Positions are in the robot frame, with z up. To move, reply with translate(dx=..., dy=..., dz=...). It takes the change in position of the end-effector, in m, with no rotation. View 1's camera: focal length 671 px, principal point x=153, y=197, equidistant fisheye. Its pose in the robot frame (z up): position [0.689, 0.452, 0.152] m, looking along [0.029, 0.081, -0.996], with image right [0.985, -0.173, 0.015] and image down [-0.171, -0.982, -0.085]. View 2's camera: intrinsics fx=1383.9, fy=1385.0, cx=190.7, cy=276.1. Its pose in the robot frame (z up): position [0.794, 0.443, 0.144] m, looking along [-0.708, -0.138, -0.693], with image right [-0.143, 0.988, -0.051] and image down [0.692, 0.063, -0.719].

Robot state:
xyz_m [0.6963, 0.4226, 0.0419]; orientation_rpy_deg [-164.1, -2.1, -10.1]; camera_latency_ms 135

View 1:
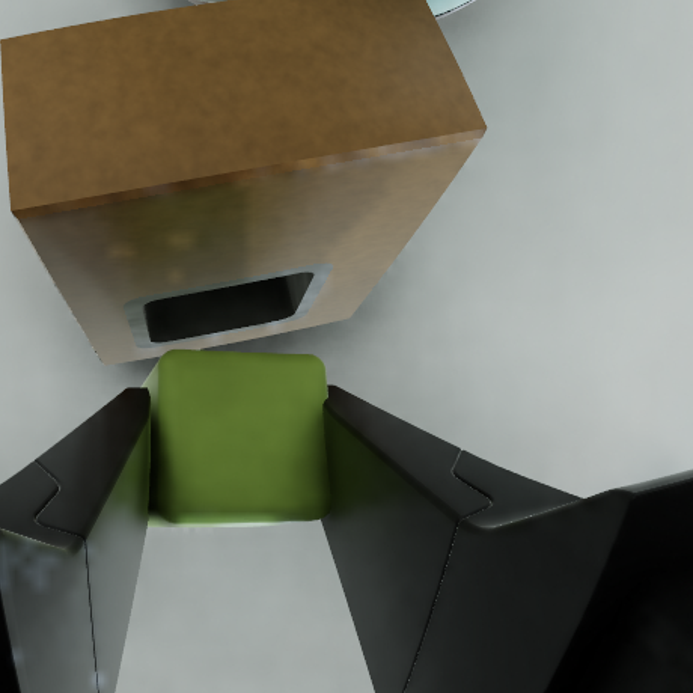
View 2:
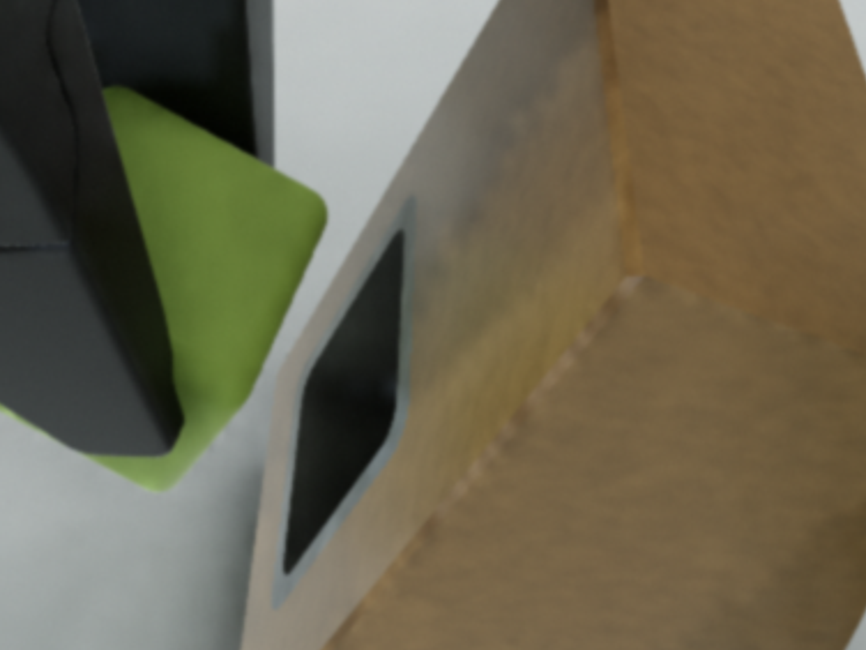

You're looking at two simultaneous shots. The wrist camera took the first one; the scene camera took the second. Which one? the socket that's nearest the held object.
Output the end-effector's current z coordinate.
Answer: 0.0419
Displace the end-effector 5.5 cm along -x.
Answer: translate(dx=-0.0550, dy=0.0000, dz=0.0000)
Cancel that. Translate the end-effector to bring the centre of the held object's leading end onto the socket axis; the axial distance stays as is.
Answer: translate(dx=0.0021, dy=0.0001, dz=0.0002)
